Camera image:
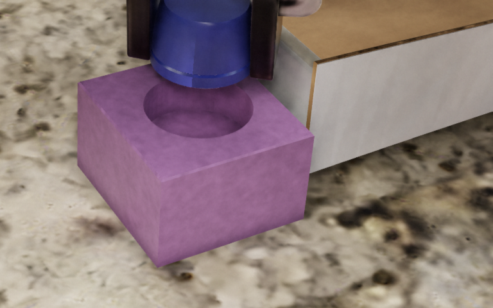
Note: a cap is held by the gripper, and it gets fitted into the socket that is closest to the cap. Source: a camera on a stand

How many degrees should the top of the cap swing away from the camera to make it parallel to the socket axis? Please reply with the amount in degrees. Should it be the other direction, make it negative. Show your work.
If it were straight, the cap would be seen about 57° from end-on
It's seen about 56° from end-on
Its top leans 57 - 56 = 1° towards the camera, so its leading end points away from the camera
=> 1
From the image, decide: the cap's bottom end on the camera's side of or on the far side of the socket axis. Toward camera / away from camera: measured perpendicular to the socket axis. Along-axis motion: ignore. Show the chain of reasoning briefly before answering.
Leading end at [202, 61], socket at [198, 105]
Gap along the axis ≈ 7.6 mm
Pushed straight in, it lands at [201, 82]
Its miss has a component of 23.7 px away from the camera
Scale that way ≈ 1.89 px/mm
Offset = 23.7 / 1.89 = 12.5 mm
=> far side
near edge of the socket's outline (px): [196, 138]
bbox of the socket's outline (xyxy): [143, 75, 253, 138]
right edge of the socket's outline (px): [253, 109]
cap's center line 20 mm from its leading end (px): [206, 4]
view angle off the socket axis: 55°
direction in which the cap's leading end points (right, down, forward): [-0.07, 0.79, 0.61]
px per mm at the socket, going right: 3.4
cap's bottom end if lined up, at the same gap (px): [199, 84]
